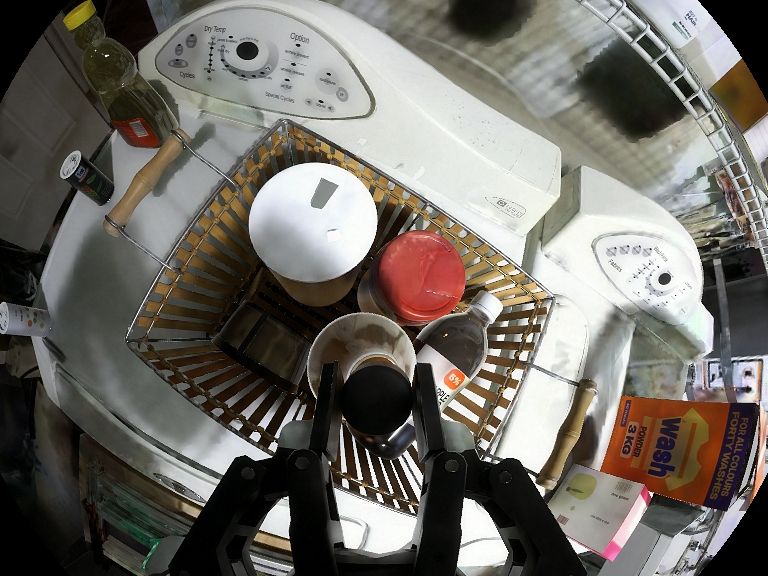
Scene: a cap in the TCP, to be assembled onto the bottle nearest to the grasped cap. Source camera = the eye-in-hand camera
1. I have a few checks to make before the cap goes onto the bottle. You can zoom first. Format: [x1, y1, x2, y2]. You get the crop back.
[320, 310, 470, 460]
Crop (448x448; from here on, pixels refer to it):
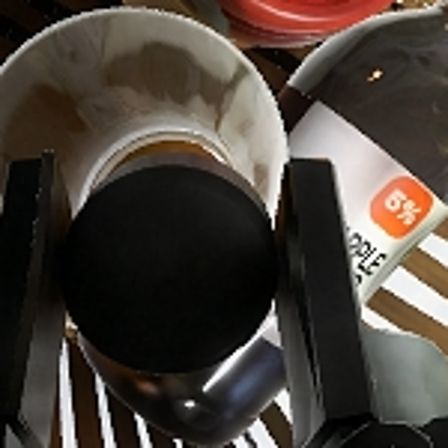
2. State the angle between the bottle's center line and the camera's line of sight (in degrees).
14
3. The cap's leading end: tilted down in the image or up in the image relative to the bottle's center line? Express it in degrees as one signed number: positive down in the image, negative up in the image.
-2
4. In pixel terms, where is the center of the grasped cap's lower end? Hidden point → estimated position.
(173, 251)
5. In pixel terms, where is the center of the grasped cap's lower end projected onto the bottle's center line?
(175, 219)
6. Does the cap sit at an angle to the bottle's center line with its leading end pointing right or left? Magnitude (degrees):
13 degrees right
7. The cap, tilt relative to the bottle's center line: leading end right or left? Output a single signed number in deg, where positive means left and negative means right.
-13
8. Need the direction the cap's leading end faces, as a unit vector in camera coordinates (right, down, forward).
[0.01, 0.14, 0.99]
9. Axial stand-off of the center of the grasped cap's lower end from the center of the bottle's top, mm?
Unclear when looking along the axis: about 2 to 16 mm. A side view would help.
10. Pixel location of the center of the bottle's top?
(169, 215)
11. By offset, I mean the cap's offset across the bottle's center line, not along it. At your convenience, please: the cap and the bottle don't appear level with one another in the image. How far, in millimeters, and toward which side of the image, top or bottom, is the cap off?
Toward the bottom, 4.7 mm
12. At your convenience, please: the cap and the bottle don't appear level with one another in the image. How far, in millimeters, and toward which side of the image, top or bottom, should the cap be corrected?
Toward the top, 4.7 mm
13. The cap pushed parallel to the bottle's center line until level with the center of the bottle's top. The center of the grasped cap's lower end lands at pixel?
(166, 245)
